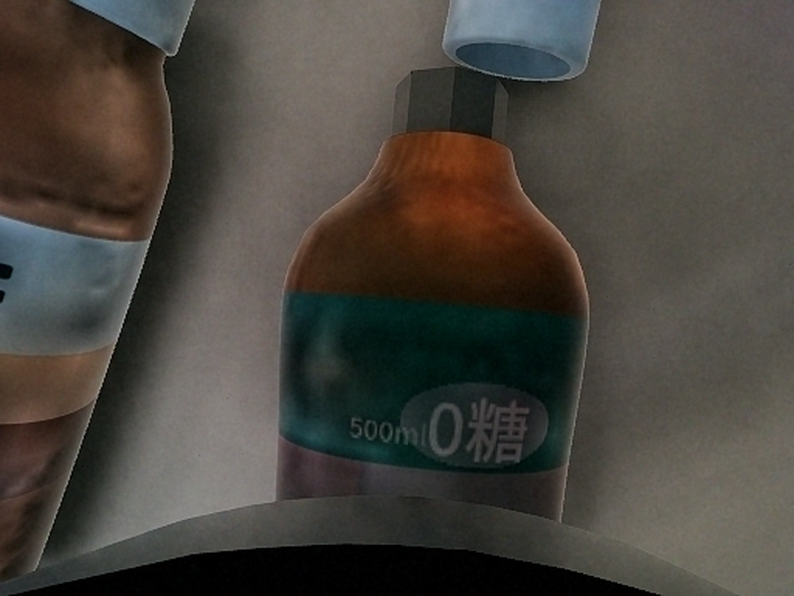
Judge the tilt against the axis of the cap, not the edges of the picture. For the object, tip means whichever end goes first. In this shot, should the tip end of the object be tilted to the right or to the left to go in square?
It should be tilted to the right.
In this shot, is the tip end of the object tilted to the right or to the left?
It's tilted to the left.
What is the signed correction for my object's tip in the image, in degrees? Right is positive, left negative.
6°
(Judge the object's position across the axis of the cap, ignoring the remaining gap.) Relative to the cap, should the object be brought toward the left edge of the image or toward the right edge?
It should be brought toward the right edge.
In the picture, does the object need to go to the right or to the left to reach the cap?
It needs to go to the right.
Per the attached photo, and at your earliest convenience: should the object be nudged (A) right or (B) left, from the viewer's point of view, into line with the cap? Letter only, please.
A
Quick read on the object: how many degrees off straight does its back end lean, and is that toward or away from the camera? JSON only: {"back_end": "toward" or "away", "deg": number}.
{"back_end": "toward", "deg": 10}
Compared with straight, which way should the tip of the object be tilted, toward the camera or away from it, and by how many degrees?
Toward the camera, 10°
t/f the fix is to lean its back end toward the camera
false
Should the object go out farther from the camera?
No
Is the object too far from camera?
Yes
